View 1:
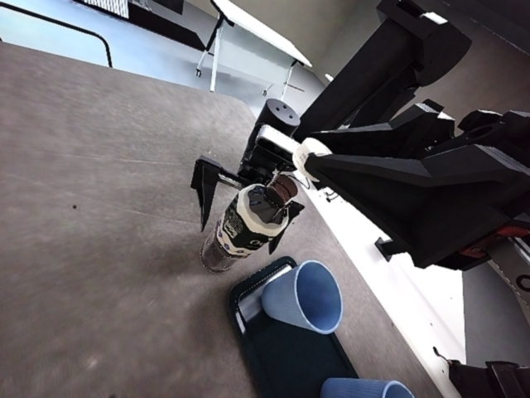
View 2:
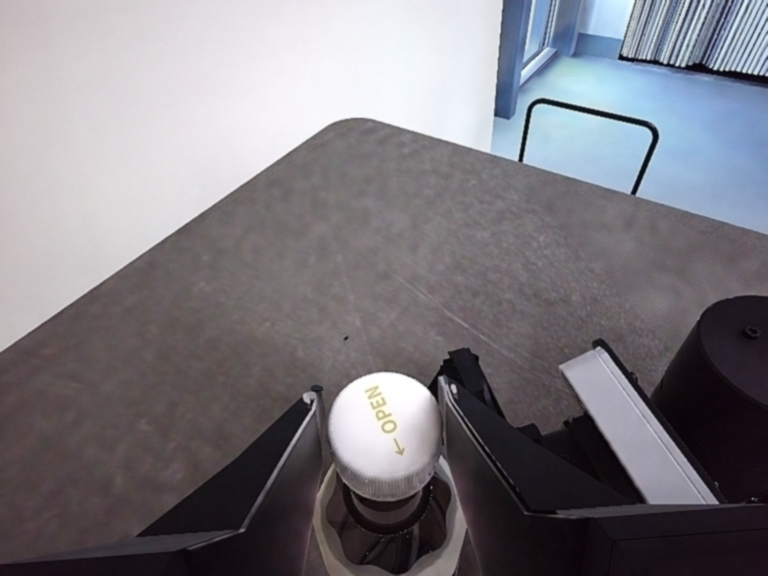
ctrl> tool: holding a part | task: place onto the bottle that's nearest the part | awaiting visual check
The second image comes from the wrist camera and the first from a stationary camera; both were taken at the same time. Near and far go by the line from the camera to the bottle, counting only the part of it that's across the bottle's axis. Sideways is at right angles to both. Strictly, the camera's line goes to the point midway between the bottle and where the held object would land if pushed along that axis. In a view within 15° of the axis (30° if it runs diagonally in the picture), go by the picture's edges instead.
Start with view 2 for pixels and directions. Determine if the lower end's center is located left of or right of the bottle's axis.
right
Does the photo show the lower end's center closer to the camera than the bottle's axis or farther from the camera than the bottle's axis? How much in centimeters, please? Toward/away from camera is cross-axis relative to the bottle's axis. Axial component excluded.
0.20 cm closer
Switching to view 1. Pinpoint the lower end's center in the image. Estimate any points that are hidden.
[308, 166]
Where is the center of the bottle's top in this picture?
[286, 185]
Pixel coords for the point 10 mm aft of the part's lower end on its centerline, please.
[317, 157]
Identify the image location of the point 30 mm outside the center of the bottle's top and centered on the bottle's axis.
[310, 161]
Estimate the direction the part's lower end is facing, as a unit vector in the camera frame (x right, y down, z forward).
[-0.48, 0.54, 0.69]
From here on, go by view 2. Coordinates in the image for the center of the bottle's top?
[385, 471]
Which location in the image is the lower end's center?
[386, 445]
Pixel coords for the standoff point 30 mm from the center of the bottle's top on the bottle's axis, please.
[379, 431]
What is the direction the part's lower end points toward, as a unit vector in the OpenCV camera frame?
[0.04, 0.68, 0.74]
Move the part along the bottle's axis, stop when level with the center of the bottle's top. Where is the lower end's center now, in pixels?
[390, 476]
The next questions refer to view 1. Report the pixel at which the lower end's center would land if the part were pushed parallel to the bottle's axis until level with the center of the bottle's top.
[288, 185]
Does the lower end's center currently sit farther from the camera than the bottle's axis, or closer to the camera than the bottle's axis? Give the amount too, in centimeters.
0.21 cm farther
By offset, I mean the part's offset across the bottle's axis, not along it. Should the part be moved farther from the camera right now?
No
